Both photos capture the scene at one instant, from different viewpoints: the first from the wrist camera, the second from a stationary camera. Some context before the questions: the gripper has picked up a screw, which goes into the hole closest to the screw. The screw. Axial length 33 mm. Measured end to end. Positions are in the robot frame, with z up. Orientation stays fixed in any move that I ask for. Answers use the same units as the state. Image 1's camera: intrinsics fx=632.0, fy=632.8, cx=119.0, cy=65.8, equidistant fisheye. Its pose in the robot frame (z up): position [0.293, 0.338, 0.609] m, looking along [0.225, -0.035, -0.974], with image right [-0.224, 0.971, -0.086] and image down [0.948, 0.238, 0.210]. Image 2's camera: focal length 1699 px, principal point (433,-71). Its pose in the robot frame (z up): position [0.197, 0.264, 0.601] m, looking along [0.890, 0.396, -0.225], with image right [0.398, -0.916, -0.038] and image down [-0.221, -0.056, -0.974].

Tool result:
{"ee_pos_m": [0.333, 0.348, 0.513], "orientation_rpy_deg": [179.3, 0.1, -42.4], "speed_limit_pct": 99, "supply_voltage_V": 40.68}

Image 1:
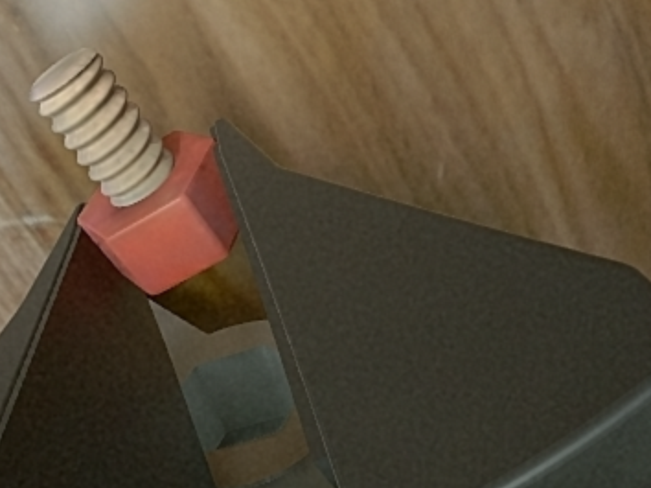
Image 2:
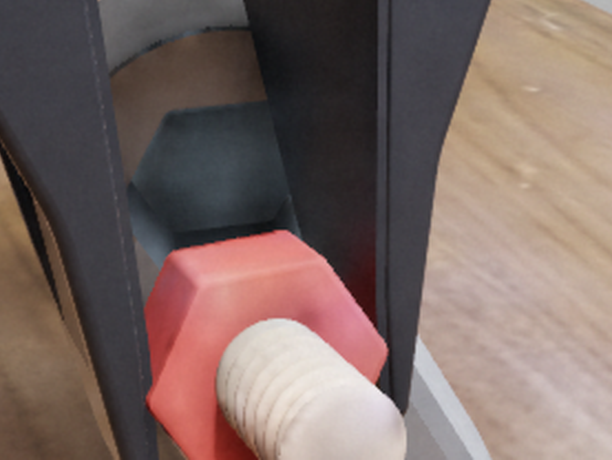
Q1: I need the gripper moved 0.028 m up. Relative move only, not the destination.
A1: [0.000, 0.000, 0.028]
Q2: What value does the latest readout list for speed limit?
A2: 99%
